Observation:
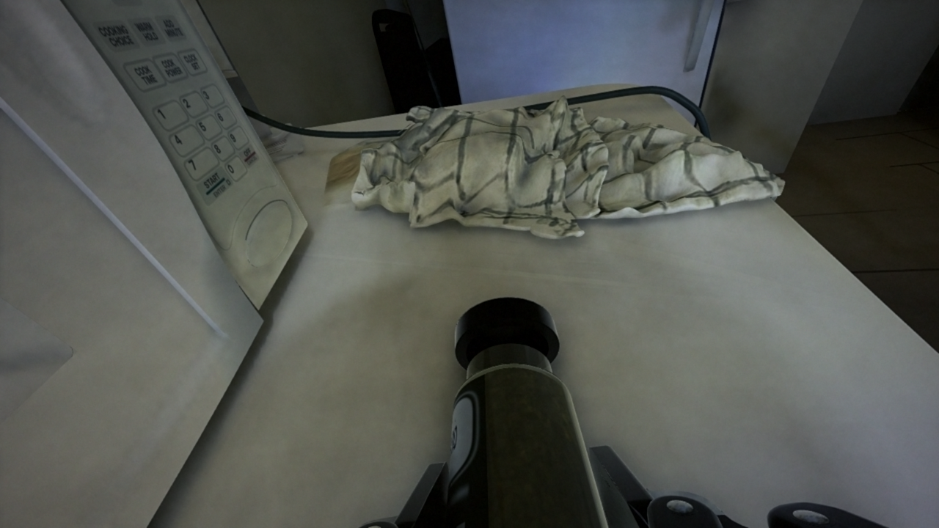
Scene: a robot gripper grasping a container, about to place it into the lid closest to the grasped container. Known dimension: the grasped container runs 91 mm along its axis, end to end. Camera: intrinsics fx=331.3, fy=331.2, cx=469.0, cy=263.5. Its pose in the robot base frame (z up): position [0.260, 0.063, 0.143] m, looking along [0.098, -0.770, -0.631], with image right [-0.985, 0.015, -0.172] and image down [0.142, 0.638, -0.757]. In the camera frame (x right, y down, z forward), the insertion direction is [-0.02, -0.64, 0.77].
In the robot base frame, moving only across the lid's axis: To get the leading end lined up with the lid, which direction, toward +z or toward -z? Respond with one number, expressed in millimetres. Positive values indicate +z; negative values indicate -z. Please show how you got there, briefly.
Move to the right ≈ 0.3 mm, along [-1.00, 0.00, -0.03]
Move away from the viewer ≈ -3.1 mm, along [0.03, -0.01, -1.00]
z: 0.3 × -0.03 + -3.1 × -1.0 = 3.1 mm
So: +3.1

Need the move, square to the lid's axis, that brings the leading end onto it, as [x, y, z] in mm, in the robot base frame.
[-0.4, 0.0, 3.1]

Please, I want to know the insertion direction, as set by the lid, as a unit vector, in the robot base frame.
[0.00, -1.00, 0.01]

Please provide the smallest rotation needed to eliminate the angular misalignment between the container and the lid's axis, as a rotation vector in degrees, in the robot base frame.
[-9, 0, 0]

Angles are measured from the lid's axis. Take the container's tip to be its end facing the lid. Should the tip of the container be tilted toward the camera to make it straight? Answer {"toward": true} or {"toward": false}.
{"toward": true}

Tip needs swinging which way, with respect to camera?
Toward the camera.

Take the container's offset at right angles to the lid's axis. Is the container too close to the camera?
No.

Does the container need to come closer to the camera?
Yes.

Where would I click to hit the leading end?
(508, 374)

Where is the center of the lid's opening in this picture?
(507, 352)

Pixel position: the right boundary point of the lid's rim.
(548, 348)

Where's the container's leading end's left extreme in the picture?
(467, 377)

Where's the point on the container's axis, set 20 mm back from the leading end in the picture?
(513, 418)

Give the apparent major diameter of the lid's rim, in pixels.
82

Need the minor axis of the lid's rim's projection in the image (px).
49

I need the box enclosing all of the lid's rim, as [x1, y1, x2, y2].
[466, 326, 548, 374]

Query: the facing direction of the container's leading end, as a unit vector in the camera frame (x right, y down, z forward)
[0.02, -0.52, 0.85]

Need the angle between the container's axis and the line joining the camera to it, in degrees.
50

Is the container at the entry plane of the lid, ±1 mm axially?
no

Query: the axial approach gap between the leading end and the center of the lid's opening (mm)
8.3

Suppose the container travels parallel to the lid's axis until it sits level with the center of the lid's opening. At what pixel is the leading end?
(506, 356)
